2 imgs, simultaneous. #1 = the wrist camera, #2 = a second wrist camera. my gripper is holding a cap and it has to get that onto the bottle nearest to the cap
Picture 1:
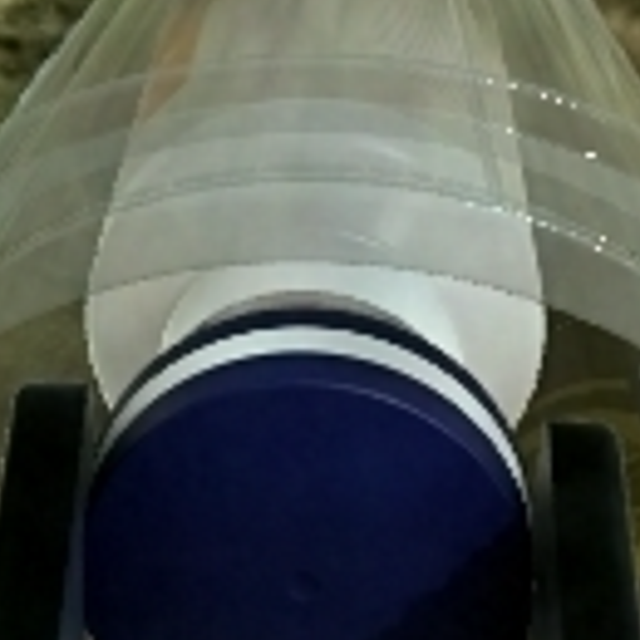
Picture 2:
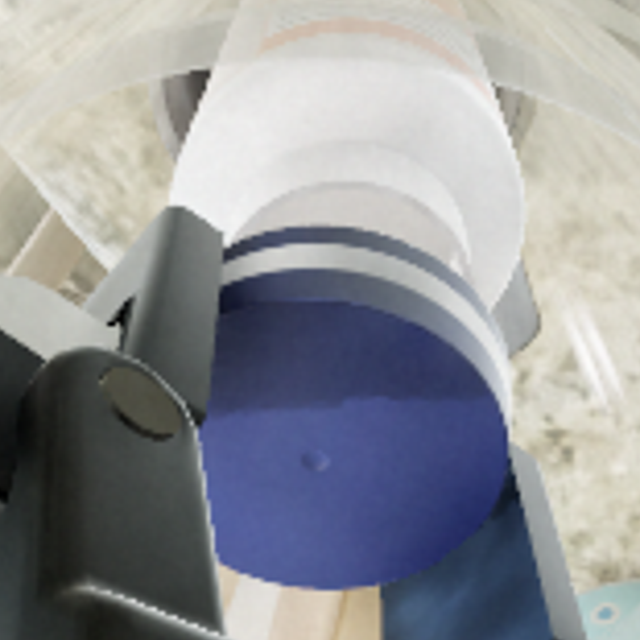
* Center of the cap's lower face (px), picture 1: [307, 506]
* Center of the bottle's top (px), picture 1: [306, 432]
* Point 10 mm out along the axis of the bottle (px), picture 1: [302, 489]
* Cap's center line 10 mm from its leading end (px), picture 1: [304, 566]
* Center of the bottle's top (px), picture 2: [345, 299]
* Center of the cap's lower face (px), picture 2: [326, 382]
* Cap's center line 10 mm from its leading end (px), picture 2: [318, 440]
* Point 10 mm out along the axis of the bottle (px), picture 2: [343, 342]
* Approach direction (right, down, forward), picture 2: [0.14, -0.36, 0.92]
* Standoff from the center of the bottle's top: 16.1 mm
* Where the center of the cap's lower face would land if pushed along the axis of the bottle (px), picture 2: [330, 308]
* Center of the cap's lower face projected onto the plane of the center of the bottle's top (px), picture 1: [312, 413]
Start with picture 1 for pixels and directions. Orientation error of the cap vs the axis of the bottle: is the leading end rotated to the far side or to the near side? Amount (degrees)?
3.3° to the far side
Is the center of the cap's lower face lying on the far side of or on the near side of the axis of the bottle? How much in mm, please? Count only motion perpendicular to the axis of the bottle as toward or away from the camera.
2.2 mm to the near side
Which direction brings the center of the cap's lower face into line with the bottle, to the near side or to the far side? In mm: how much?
2.2 mm to the far side
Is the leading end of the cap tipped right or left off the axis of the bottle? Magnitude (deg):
0.5° left
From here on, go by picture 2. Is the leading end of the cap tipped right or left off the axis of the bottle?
Right
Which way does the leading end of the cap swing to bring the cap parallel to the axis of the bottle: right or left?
Left
